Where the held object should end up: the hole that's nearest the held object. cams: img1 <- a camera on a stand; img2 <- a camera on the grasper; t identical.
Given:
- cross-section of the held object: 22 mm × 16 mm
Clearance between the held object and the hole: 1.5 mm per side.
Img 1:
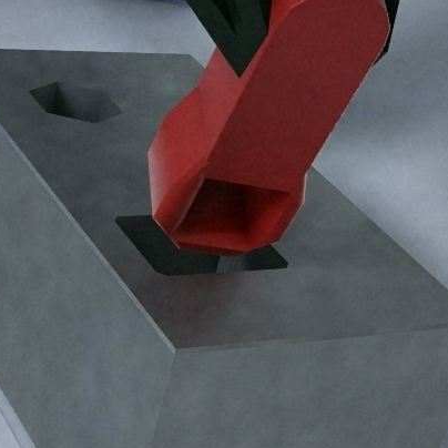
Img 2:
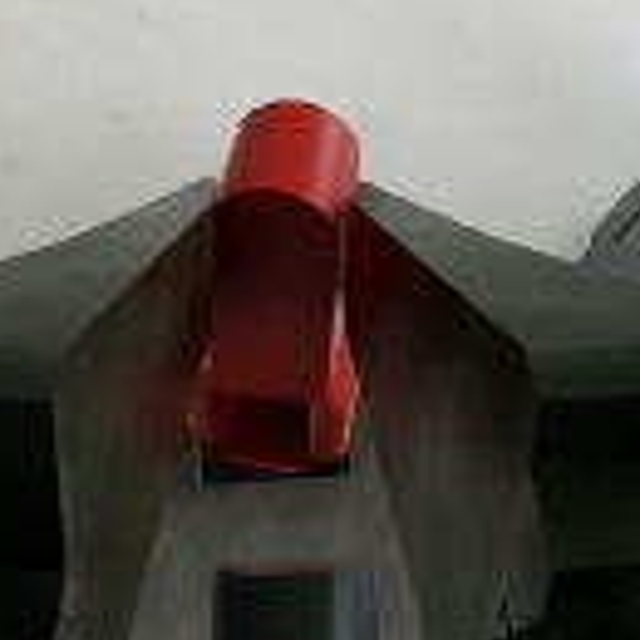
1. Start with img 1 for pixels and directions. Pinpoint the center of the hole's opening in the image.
[201, 242]
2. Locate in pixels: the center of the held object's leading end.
[201, 219]
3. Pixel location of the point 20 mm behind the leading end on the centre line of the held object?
[244, 140]
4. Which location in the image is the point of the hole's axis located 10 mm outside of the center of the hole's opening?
[215, 188]
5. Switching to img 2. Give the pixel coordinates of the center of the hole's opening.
[275, 419]
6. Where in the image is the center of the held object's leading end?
[275, 428]
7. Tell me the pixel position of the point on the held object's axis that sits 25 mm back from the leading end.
[280, 324]
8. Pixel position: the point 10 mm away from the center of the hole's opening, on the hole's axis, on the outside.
[276, 405]
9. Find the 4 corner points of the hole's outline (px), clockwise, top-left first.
[188, 366], [352, 353], [365, 472], [195, 486]
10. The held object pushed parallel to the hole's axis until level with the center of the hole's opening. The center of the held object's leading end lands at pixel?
[275, 432]
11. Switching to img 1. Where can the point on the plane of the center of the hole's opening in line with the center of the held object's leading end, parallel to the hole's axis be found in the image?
[197, 235]
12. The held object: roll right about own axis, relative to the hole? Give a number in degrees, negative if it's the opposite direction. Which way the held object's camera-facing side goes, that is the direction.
-16.3
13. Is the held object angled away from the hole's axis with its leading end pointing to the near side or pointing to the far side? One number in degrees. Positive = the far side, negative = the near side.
20.4
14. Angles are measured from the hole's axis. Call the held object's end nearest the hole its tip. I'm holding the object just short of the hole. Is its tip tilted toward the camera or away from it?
Away from the camera.
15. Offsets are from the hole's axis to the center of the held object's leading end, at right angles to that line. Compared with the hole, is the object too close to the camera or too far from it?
Too far
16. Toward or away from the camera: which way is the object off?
Away from the camera
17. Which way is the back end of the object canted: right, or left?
It's canted right.
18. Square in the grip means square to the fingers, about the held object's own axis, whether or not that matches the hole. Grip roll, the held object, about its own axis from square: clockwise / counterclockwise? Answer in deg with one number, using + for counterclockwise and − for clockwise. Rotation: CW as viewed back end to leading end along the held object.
-11.3
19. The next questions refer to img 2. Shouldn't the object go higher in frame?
Yes
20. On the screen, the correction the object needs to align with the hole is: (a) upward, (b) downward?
(a) upward
